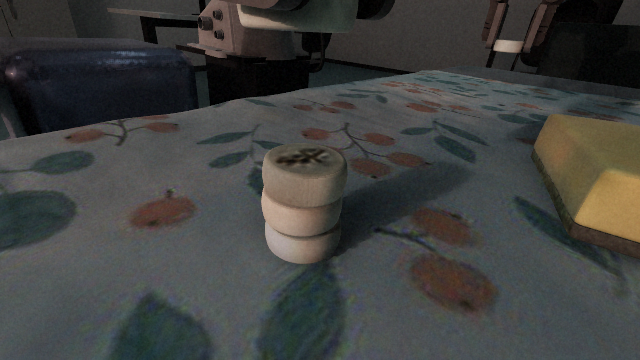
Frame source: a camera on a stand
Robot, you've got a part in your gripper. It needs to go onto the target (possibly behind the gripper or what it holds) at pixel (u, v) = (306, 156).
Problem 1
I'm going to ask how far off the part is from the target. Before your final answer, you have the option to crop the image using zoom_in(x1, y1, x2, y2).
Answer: zoom_in(170, 0, 440, 270)
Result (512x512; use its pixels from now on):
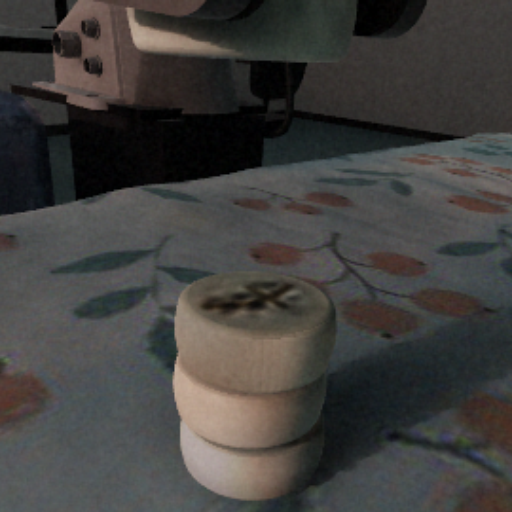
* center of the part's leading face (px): (242, 57)
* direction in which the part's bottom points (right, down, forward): [-0.04, 0.88, 0.47]
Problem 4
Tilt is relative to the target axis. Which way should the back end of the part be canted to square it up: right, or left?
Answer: It should be canted right.
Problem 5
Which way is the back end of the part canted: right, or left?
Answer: It's canted left.
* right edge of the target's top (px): (336, 302)
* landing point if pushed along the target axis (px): (232, 312)
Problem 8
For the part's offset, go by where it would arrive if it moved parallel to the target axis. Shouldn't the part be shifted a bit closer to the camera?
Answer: No
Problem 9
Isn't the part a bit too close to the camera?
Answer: Yes
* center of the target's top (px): (258, 297)
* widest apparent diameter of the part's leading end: 214 px
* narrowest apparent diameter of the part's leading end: 5 px
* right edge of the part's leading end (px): (347, 62)
